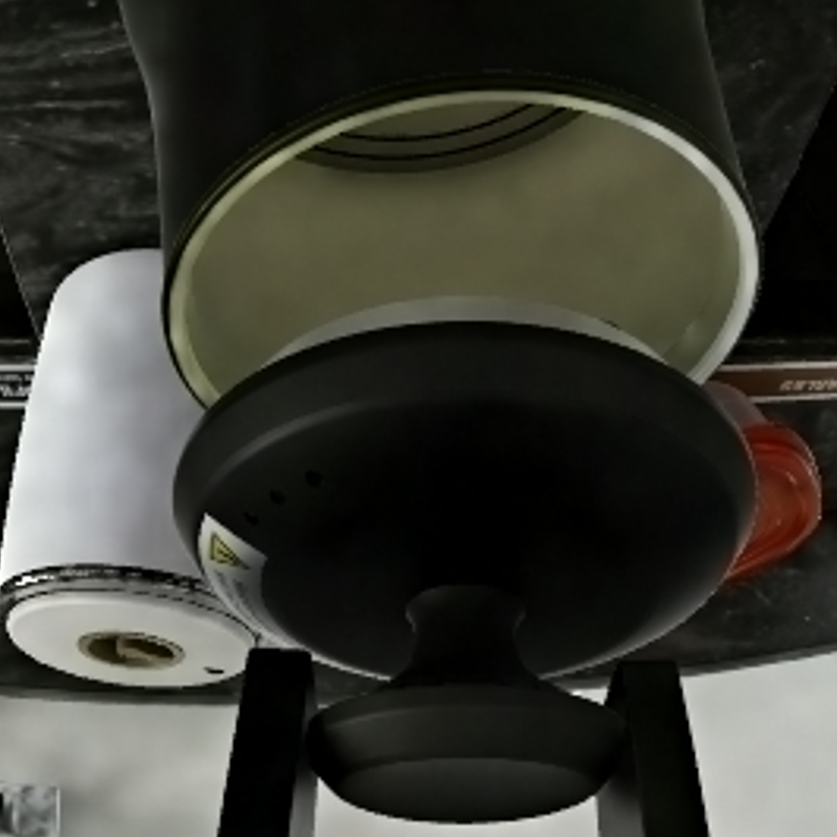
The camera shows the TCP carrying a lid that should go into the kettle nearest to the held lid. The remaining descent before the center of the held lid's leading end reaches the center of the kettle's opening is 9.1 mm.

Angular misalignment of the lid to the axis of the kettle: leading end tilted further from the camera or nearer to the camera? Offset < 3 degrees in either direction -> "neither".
further
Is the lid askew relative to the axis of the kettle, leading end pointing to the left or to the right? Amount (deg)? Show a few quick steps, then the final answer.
Leading end at (464, 472)
30 mm back along its center line: (465, 662)
If it were straight, that would be at (489, 670)
The difference has a component of 22.1 px to the left
At about 7.92 px/mm, that's 22.1 / 7.92 = 2.8 mm
Its back end leans asin(2.8 / 30) = 5° that way, so its leading end points to the right
Answer: 5 degrees right
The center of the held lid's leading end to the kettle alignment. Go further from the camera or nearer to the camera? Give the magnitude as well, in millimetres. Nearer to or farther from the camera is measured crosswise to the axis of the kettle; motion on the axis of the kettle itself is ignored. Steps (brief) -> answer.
Leading end at (464, 472), kettle at (470, 339)
Gap along the axis ≈ 9.1 mm
Pushed straight in, it lands at (458, 420)
Its miss has a component of 78.7 px further from the camera
Scale that way ≈ 4.11 px/mm
Offset = 78.7 / 4.11 = 19.1 mm
Answer: 19.1 mm nearer
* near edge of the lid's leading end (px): (440, 293)
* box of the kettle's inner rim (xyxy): [186, 104, 743, 480]
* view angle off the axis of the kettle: 52 degrees
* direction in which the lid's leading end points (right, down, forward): [0.02, -0.68, 0.73]
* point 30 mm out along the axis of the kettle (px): (501, 544)
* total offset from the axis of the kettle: 19.4 mm
